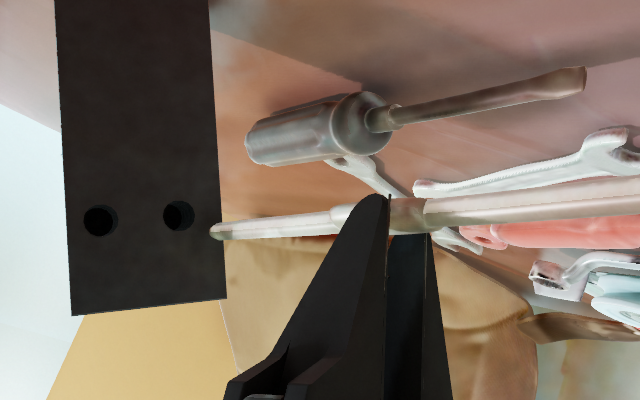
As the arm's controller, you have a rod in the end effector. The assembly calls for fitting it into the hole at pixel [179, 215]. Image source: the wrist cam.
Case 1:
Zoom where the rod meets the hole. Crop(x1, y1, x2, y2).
crop(120, 140, 280, 300)
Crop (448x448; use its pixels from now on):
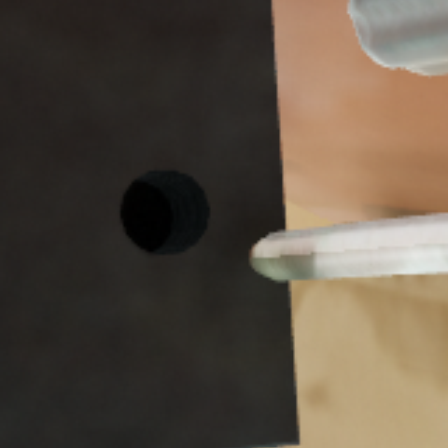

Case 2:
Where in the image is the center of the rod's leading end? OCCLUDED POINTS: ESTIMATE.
[261, 257]

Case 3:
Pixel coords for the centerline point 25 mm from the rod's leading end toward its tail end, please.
[397, 246]

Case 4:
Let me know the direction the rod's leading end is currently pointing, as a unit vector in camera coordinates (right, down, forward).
[-0.58, 0.08, 0.81]

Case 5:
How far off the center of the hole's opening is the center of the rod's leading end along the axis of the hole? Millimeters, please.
Hard to tell when looking along the axis: about 0 to 13 mm. A look from the side would help.

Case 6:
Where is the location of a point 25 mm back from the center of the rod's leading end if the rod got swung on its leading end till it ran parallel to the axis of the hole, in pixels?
[329, 255]

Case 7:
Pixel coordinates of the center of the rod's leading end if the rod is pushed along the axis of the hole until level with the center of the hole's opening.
[259, 258]

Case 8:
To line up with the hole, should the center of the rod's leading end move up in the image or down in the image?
Up

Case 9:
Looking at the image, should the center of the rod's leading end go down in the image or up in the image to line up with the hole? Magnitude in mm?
Up, 4.2 mm

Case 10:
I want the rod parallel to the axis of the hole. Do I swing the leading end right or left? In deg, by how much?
Right, 13°

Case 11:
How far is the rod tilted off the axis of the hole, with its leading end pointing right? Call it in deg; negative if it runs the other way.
-13
